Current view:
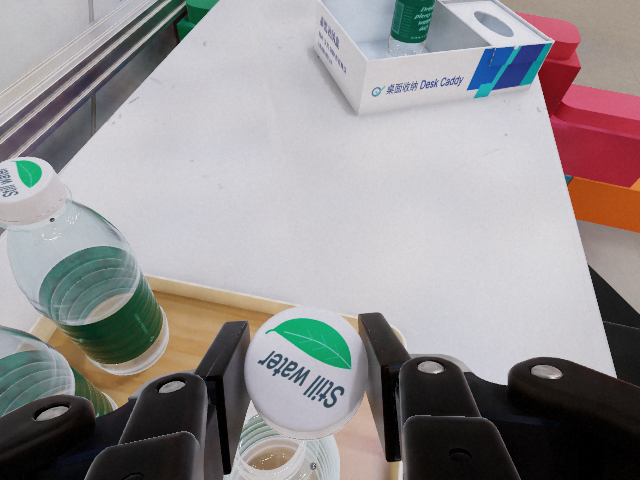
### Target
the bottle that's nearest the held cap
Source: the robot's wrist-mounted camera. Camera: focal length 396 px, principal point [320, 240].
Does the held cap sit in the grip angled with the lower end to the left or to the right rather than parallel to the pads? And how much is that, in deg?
Left, 1 deg
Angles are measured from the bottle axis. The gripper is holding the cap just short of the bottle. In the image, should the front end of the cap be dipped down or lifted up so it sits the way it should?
down
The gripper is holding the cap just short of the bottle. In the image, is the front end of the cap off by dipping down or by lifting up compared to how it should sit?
up
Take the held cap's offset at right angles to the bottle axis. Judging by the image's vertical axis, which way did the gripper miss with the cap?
Up
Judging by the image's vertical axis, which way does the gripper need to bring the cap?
Down
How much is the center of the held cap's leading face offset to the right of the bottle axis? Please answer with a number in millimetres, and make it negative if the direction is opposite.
11.5
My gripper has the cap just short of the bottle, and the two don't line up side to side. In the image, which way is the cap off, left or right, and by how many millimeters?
Right, 11.5 mm
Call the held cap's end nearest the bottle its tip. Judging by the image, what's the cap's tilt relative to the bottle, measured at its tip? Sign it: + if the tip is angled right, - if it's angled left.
4°
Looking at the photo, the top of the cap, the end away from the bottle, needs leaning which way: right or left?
right
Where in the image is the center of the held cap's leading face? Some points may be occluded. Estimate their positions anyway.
[307, 377]
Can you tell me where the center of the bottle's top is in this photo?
[267, 431]
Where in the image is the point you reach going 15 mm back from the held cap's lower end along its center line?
[306, 362]
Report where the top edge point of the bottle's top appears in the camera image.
[270, 390]
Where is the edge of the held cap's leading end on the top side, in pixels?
[308, 322]
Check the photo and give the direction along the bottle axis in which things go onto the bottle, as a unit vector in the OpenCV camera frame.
[-0.07, 0.62, 0.78]
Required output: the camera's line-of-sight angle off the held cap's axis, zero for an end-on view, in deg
13 deg
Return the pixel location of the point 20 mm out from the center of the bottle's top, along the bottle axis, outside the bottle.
[265, 414]
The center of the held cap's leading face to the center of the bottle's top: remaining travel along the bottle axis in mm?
Can't tell exactly when looking along the axis: roughly 16 to 31 mm. A look from the side would help.
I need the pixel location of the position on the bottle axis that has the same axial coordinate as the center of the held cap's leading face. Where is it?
[264, 409]
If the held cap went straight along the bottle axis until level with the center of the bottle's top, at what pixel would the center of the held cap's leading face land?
[304, 403]
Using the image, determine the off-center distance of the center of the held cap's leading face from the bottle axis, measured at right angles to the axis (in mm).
14.5 mm
